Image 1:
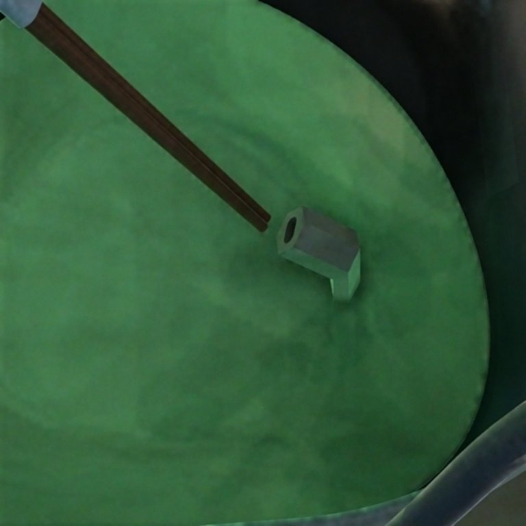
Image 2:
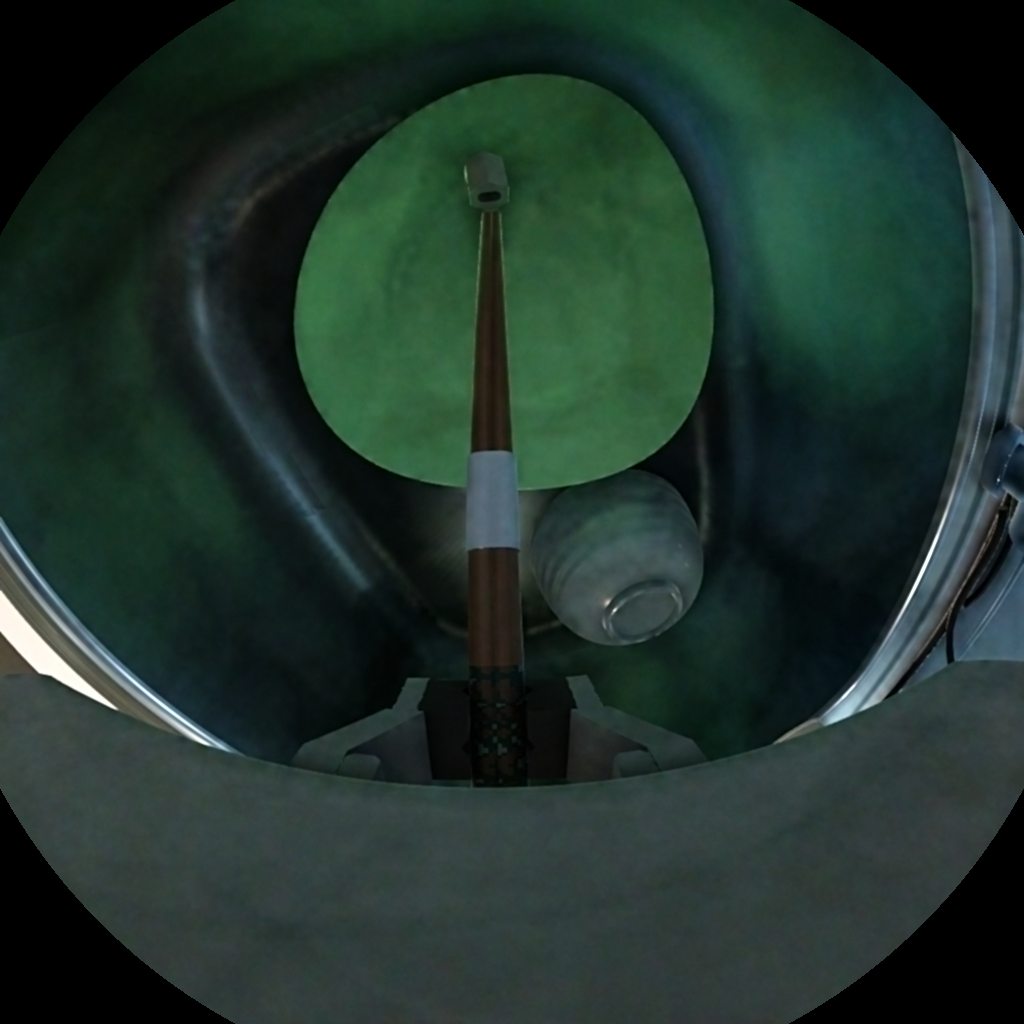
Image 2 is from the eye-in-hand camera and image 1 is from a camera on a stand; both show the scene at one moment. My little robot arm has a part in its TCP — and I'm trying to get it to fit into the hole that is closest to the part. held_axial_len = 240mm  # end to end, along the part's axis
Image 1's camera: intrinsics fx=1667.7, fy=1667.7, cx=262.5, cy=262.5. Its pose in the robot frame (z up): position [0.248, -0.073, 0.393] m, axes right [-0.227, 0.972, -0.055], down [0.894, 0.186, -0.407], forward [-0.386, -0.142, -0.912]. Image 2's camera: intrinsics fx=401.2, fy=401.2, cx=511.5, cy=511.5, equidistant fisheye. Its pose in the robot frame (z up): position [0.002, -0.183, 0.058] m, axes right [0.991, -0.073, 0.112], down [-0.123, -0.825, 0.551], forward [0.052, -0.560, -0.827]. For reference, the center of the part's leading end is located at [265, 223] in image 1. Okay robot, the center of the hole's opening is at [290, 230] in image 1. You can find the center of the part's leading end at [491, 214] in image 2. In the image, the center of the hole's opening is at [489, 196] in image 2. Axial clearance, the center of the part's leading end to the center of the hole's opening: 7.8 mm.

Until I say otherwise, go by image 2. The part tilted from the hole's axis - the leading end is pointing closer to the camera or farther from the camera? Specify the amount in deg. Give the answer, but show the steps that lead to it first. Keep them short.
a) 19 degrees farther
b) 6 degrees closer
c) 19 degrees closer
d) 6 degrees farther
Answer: If it were straight, the part would be seen about 47° from end-on
It's seen about 28° from end-on
Its tail end leans 47 - 28 = 19° closer to the camera, so its leading end points farther from the camera
Answer: a
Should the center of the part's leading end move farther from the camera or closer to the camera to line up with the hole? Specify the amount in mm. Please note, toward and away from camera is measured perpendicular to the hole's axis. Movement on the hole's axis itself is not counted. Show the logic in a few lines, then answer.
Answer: Image 2: leading end at [491, 214], hole at [489, 196]
Image 1: leading end at [265, 223], hole at [290, 230]
Let g be the gap along the axis, d the offset away from image 2's camera, and s the offset to the right in image 2
s ≈ -0.5 mm
In image 2 it looks 8.1 mm out along the axis: 0.7 g + 0.72 d = 8.1
In image 1 it looks 8.5 mm out along the axis: 0.91 g + 0.35 d - 0.23 s = 8.5
Solving: g = 7.8 mm, d = 3.7 mm
Answer: 3.7 mm closer
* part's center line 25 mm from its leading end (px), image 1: [220, 183]
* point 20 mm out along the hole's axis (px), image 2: [494, 228]
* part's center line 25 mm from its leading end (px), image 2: [491, 243]
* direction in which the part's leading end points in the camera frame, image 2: [-0.03, -0.94, 0.33]
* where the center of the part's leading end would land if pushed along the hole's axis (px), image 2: [489, 202]
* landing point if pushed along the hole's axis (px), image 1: [284, 232]
